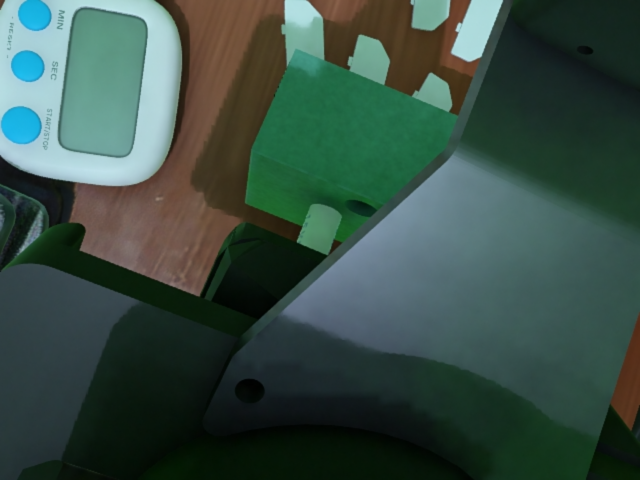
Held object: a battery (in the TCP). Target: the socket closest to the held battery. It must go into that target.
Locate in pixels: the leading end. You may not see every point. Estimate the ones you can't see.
(326, 210)

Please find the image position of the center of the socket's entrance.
(361, 208)

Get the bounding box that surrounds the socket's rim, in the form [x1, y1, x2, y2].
[344, 199, 378, 217]

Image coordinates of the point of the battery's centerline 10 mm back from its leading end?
(315, 239)

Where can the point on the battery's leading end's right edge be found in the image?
(342, 216)

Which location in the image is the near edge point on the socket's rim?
(364, 202)

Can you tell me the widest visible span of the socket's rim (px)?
37 px

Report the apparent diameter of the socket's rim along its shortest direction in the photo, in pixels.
14 px

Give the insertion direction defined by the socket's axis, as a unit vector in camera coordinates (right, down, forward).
[0.34, -0.89, 0.30]

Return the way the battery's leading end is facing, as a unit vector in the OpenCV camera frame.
[0.33, -0.89, 0.31]

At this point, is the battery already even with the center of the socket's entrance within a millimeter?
no

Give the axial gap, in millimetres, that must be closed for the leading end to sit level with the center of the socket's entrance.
2.7 mm

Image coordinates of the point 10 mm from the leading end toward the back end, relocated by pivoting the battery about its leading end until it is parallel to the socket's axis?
(315, 239)

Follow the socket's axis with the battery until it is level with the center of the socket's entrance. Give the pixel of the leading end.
(329, 203)

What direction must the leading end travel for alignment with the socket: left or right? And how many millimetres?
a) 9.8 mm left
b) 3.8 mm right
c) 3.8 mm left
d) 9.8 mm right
d

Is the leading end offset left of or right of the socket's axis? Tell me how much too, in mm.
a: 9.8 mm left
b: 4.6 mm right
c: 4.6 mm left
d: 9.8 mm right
a

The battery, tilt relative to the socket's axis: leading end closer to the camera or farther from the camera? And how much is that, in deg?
0°

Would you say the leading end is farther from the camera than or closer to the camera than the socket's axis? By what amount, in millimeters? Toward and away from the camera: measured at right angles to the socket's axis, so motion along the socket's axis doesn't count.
farther, 4.9 mm

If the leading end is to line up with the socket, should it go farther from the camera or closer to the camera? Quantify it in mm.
closer, 4.9 mm
